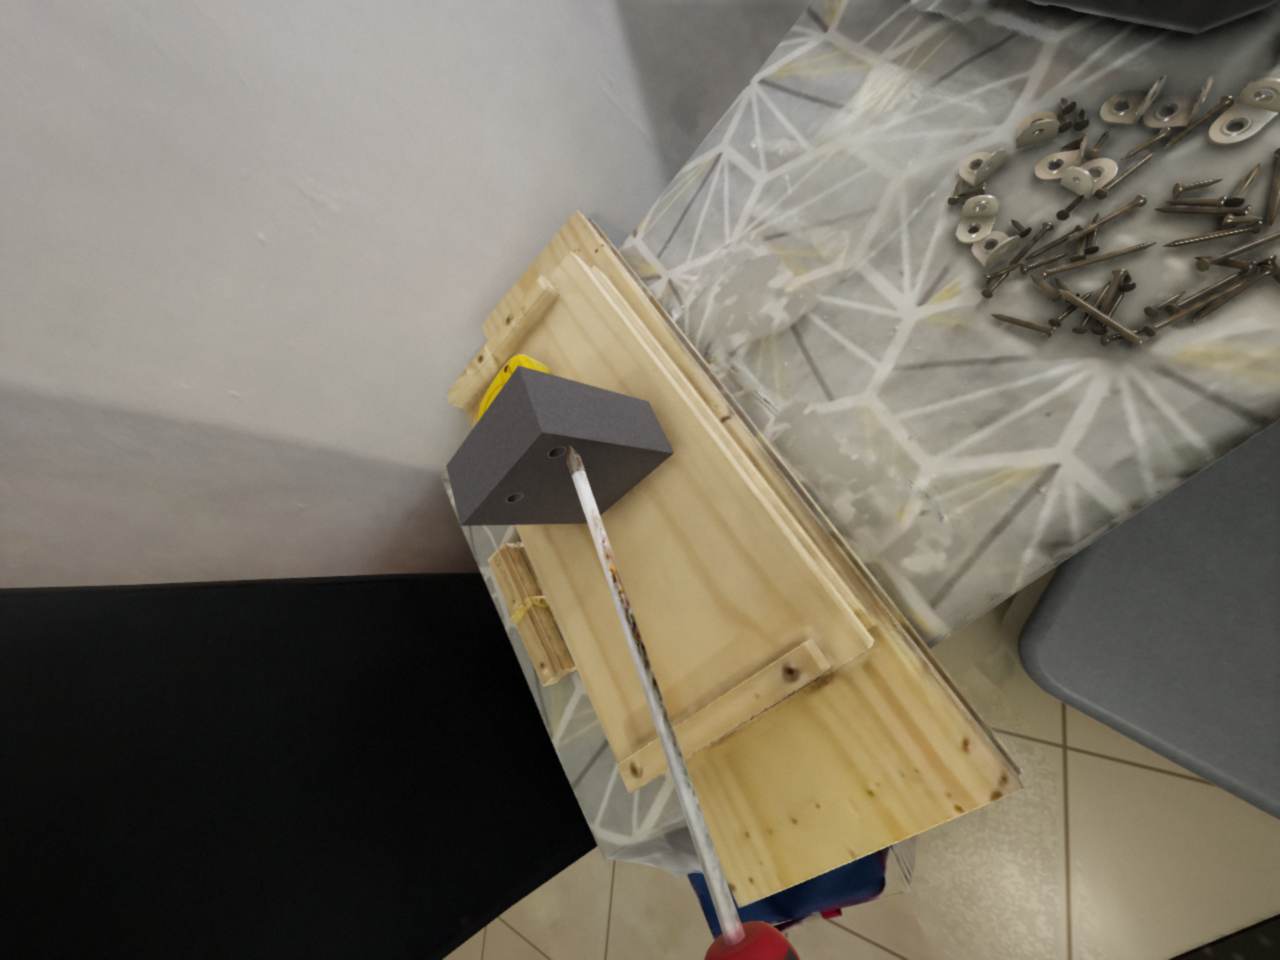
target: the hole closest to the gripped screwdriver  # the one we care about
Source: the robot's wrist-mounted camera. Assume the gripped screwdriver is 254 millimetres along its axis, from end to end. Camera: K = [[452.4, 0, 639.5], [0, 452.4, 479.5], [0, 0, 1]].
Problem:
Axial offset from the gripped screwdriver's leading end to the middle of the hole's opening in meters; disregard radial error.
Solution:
0.0047 m
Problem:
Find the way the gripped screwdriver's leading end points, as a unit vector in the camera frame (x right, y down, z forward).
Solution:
[-0.36, -0.80, 0.47]
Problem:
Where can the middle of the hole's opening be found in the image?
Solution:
(556, 452)
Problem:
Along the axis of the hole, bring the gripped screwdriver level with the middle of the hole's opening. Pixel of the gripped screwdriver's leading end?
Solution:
(565, 437)
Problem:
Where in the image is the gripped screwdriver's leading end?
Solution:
(569, 447)
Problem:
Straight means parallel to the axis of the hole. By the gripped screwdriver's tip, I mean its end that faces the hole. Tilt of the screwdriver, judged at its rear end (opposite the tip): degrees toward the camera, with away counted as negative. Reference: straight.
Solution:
4.4°
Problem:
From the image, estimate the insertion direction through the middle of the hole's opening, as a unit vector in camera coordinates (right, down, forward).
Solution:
[-0.37, -0.84, 0.40]
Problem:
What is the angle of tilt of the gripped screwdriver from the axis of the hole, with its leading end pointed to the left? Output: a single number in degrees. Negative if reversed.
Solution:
-0.6
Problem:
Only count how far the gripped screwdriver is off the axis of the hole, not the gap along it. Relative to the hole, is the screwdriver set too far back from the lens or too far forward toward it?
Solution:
Too far forward toward the lens, 8.4 mm.
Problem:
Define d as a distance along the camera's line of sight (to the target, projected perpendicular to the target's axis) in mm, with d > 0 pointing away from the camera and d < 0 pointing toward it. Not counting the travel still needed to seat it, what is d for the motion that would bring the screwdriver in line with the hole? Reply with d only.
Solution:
8.4
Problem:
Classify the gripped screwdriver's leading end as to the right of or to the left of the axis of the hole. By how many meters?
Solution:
0.0051 m right
